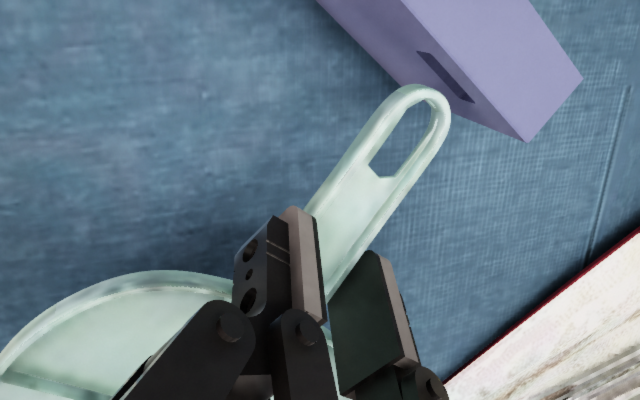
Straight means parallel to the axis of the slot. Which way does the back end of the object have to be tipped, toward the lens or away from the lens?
Toward the lens

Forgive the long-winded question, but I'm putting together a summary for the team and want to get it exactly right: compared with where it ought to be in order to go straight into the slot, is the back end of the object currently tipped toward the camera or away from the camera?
Away

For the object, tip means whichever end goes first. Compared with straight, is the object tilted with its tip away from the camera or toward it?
It's tilted with its tip toward the camera.

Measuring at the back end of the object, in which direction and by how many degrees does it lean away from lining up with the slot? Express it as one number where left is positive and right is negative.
-4°
